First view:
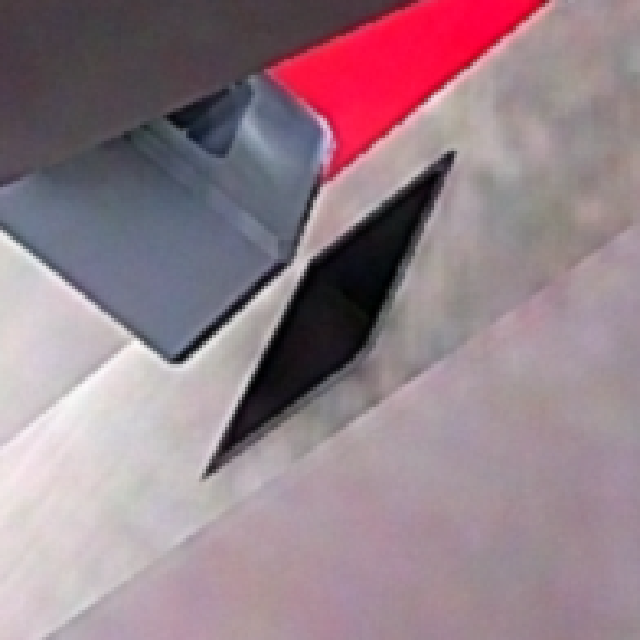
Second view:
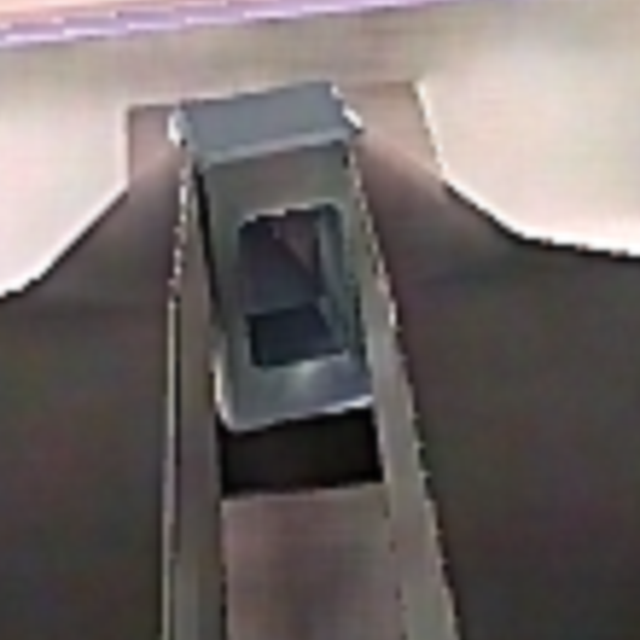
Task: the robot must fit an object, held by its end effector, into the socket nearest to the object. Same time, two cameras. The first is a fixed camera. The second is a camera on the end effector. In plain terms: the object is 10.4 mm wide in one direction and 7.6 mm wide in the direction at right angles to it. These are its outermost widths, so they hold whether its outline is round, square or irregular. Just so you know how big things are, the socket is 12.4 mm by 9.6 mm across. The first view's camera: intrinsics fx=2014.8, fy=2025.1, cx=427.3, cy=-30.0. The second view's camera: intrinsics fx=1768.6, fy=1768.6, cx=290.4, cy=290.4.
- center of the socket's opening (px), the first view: [335, 306]
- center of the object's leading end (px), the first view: [265, 247]
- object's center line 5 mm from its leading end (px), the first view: [174, 172]
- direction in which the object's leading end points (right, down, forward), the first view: [0.74, 0.64, 0.19]
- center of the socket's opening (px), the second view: [295, 440]
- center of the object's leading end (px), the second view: [294, 390]
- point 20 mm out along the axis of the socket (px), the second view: [273, 172]
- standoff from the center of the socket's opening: 4 mm
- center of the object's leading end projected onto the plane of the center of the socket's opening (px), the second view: [298, 438]
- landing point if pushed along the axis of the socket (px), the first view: [333, 305]
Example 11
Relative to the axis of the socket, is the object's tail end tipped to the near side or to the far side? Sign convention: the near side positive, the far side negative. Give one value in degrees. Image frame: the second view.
-1
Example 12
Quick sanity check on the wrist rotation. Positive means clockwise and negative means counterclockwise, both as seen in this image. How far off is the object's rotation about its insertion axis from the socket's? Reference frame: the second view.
-9°
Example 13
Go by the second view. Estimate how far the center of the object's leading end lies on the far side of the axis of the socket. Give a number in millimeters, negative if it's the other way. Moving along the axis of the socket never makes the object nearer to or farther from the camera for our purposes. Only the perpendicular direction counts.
0
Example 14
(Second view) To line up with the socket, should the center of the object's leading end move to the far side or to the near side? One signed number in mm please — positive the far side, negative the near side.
0
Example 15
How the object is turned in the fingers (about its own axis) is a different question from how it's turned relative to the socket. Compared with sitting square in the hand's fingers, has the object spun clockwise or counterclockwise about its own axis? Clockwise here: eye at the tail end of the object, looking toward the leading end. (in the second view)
counterclockwise
